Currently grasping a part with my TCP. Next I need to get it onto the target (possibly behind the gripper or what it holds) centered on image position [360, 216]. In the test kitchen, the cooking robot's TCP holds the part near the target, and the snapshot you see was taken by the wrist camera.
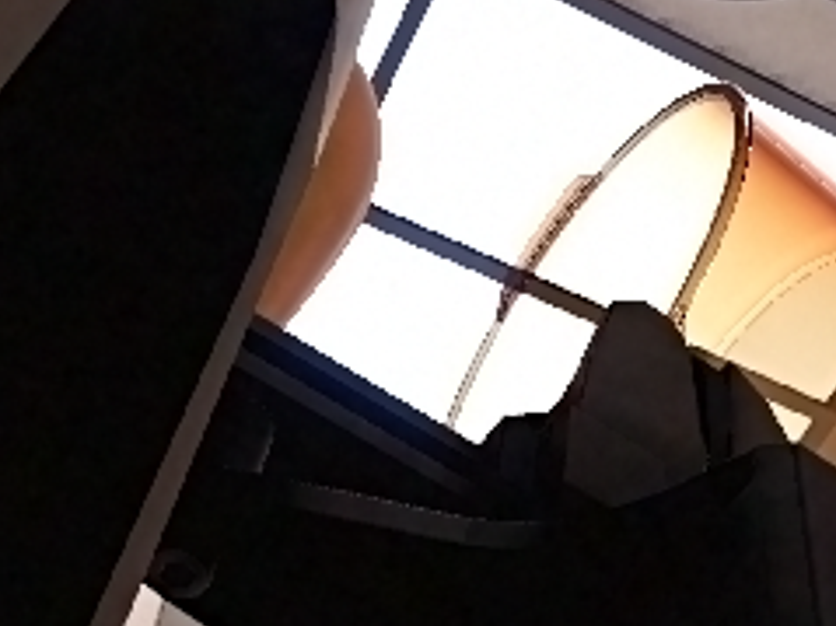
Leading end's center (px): x=569, y=312
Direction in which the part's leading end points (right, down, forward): [-0.82, -0.51, -0.25]
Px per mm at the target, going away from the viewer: 0.8
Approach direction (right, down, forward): [-0.89, -0.38, -0.25]
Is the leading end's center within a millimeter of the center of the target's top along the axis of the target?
No
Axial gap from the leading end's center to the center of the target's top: 34.3 mm
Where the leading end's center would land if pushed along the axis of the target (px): x=366, y=223
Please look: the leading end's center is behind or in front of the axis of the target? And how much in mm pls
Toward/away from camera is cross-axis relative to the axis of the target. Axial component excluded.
Unclear from this view: somewhere between 22.0 mm in front and 3.0 mm in front. I'd look again from closer, or from another side.
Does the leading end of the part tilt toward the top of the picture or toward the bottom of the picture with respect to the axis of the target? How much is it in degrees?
9 degrees up
